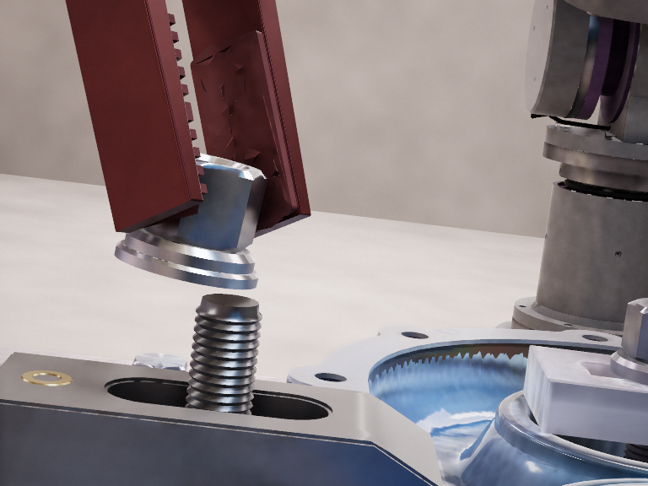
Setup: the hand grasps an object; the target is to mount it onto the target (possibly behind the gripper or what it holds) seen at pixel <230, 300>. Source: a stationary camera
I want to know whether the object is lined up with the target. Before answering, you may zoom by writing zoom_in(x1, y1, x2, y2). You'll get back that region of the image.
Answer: zoom_in(30, 130, 310, 410)
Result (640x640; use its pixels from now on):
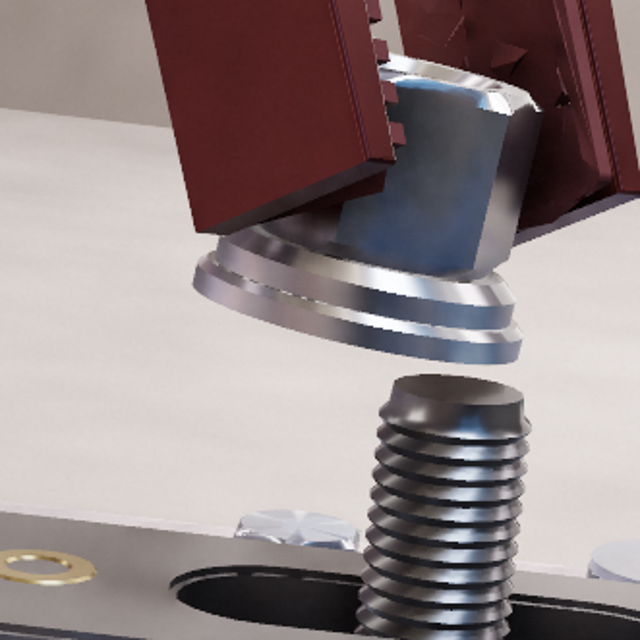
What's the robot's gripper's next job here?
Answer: Swing the object's tail end 7 degrees left and 3 degrees towards the camera, pivoting on its bottom. Shift the object 10.5 mm right and 4.5 mm towards the camera. Then slide it straight on.
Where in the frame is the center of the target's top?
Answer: (459, 389)
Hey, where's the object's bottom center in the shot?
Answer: (356, 319)
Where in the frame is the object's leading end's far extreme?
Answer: (360, 296)
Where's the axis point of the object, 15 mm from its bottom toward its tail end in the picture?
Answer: (391, 168)
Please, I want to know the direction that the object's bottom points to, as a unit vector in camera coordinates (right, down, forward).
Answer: [-0.24, 0.97, 0.11]
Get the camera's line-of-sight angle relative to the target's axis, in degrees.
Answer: 78
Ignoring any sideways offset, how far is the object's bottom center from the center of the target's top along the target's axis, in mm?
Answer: 4.7 mm
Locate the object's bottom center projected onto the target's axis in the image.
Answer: (464, 340)
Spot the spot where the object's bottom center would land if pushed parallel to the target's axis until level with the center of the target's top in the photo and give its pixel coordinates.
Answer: (350, 367)
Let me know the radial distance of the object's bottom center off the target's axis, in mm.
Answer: 11.4
